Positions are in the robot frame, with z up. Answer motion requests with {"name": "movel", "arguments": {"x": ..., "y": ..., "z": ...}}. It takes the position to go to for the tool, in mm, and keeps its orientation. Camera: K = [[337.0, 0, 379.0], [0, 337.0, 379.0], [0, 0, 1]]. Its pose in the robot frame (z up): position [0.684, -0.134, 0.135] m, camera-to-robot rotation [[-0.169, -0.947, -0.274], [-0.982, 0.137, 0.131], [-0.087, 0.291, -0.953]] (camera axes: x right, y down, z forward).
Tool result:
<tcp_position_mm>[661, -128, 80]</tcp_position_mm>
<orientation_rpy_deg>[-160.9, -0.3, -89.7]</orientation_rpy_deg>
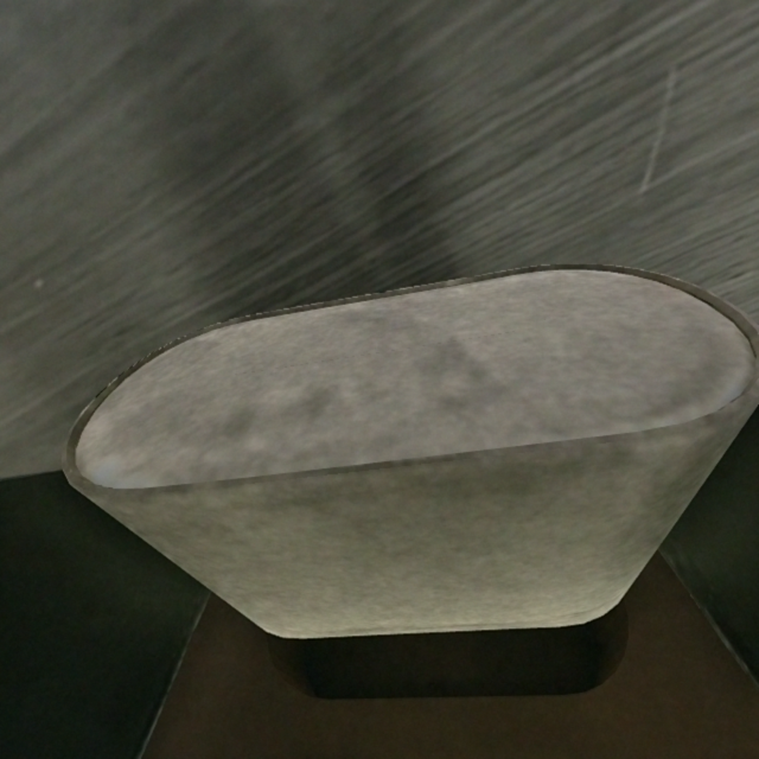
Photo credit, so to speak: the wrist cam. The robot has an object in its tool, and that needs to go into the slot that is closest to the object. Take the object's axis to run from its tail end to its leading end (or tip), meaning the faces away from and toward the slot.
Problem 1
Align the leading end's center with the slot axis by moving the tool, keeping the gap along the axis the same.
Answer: {"name": "movel", "arguments": {"x": 660, "y": -128, "z": 83}}
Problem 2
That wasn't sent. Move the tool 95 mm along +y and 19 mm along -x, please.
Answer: {"name": "movel", "arguments": {"x": 642, "y": -33, "z": 80}}
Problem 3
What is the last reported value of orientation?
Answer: [-160.9, -0.3, -89.7]
